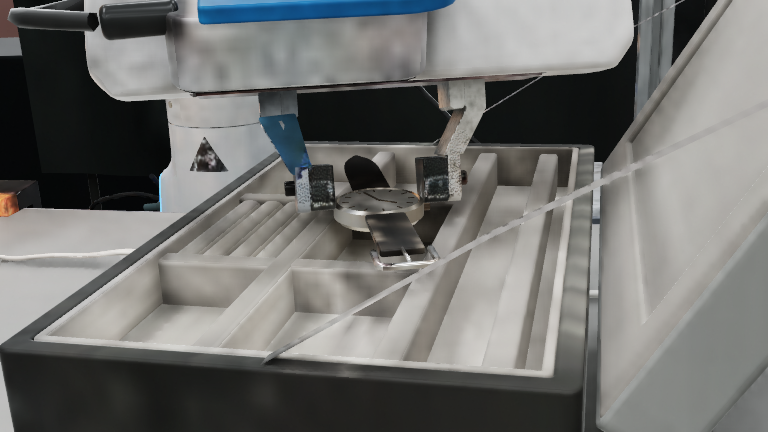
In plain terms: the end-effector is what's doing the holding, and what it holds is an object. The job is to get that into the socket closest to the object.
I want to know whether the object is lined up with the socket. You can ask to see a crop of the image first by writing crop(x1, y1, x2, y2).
crop(230, 110, 470, 350)
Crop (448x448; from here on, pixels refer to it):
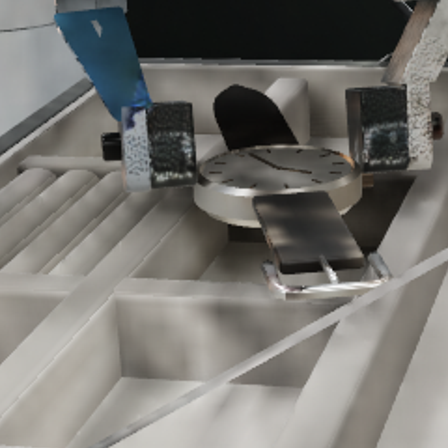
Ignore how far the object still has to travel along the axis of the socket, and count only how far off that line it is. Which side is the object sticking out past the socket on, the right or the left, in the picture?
left
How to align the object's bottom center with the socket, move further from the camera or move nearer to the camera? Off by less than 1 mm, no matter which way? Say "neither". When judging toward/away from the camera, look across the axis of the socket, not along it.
Nearer
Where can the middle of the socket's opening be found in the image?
(283, 222)
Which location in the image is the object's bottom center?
(278, 203)
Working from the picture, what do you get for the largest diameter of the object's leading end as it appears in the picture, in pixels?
163 px
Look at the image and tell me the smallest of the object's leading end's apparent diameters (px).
50 px
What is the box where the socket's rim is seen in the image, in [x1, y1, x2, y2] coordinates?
[127, 170, 416, 286]
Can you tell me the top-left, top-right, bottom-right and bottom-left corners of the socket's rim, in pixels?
(223, 170), (416, 175), (357, 286), (127, 276)
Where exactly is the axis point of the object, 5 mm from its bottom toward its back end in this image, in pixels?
(277, 180)
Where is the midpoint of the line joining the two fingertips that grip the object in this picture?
(276, 179)
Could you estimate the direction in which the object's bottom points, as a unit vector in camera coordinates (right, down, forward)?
[0.03, 0.95, 0.31]
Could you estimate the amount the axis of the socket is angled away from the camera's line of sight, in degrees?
71°
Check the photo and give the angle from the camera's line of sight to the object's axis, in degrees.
72°
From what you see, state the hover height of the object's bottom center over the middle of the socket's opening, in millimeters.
2.9 mm
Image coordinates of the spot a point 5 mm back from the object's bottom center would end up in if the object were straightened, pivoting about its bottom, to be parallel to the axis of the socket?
(277, 180)
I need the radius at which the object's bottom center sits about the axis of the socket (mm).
3.6 mm
